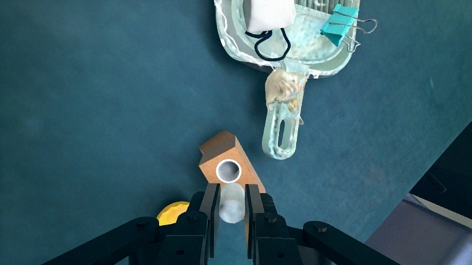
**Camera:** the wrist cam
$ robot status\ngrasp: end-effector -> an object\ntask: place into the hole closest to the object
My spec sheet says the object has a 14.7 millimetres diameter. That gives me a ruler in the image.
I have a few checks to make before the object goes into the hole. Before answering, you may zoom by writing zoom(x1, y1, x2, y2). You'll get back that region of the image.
zoom(180, 120, 280, 220)
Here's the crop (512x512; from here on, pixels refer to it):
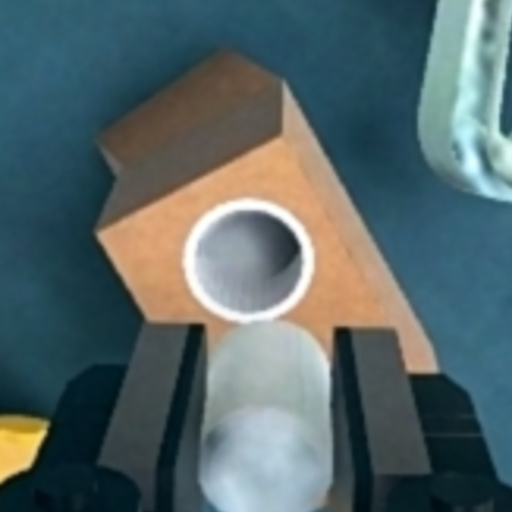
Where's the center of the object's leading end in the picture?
x=268, y=369
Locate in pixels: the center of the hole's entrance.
x=248, y=261
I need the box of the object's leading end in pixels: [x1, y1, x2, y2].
[206, 314, 329, 423]
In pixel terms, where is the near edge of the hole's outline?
x=251, y=209
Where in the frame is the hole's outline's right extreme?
x=303, y=264
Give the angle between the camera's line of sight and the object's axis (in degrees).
30.0°
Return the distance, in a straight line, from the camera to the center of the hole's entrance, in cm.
20.0 cm
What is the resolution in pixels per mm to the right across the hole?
7.0
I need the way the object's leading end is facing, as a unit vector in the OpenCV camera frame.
[0.00, -0.30, 0.95]
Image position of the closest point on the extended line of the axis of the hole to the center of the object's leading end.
x=240, y=355
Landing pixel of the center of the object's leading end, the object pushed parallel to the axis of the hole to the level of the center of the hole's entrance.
x=271, y=273
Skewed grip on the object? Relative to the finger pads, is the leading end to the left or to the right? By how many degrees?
Left, 0.2°
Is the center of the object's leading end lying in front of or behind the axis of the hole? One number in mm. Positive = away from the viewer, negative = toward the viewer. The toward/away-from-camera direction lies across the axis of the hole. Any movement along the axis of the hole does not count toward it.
1.6
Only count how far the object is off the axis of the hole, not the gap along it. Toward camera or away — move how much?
1.6 mm toward the camera.
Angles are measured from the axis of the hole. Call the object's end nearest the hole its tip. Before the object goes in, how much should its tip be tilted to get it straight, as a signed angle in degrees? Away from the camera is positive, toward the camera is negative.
+6.0°
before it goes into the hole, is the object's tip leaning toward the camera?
yes
